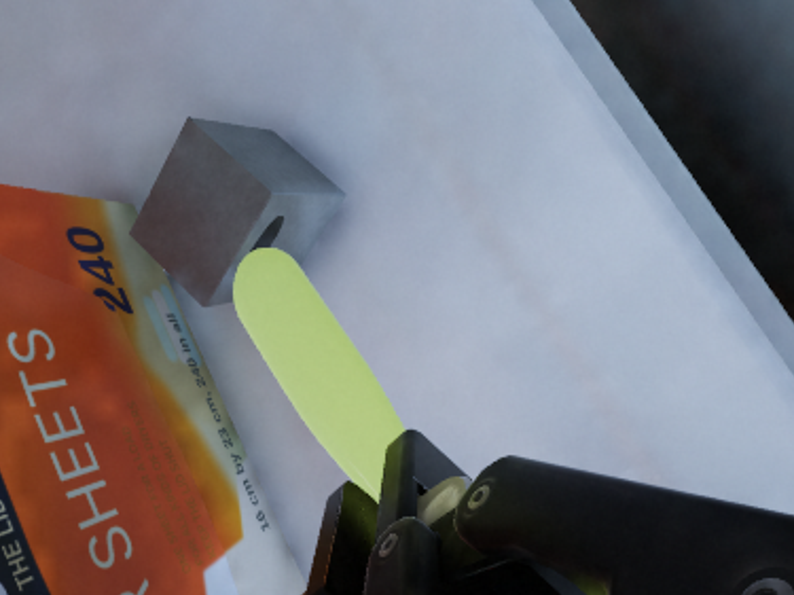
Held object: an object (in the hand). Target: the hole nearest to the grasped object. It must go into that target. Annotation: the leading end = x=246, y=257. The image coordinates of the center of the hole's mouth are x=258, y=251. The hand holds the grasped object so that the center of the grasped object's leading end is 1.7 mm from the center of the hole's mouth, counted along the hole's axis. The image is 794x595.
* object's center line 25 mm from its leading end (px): x=296, y=335

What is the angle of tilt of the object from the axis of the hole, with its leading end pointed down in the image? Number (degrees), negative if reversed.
-12

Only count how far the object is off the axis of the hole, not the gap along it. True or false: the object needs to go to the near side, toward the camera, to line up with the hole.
False

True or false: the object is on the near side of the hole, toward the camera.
True

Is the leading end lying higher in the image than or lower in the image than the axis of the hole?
lower

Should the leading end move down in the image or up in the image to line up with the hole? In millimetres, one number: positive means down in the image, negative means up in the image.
-3.4

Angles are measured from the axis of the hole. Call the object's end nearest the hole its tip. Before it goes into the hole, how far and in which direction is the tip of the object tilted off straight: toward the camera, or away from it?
5° away from the camera

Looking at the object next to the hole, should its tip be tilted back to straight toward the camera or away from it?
Its tip should be tilted back toward the camera.
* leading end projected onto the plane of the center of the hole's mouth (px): x=241, y=253
